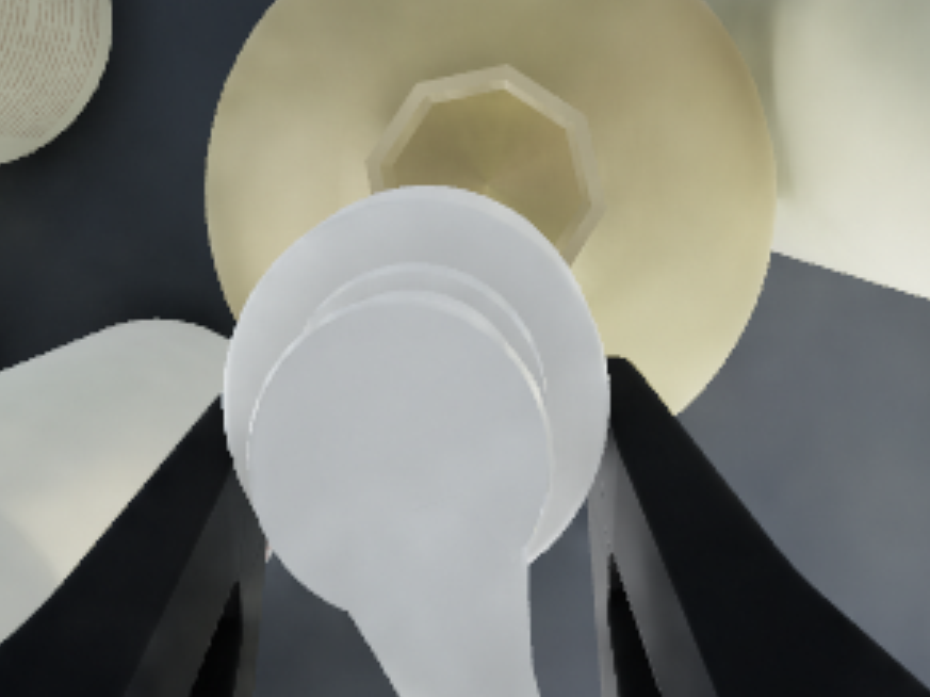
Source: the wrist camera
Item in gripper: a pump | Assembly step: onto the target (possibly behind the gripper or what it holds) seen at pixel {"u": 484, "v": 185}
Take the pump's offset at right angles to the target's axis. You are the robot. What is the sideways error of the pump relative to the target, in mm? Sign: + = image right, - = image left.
-5 mm
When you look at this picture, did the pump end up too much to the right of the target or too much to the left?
left
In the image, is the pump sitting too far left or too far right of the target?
Left
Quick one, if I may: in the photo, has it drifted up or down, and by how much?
Down, 15 mm
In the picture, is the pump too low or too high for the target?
It's too low in the picture.
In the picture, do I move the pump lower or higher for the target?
Move it higher in the picture.
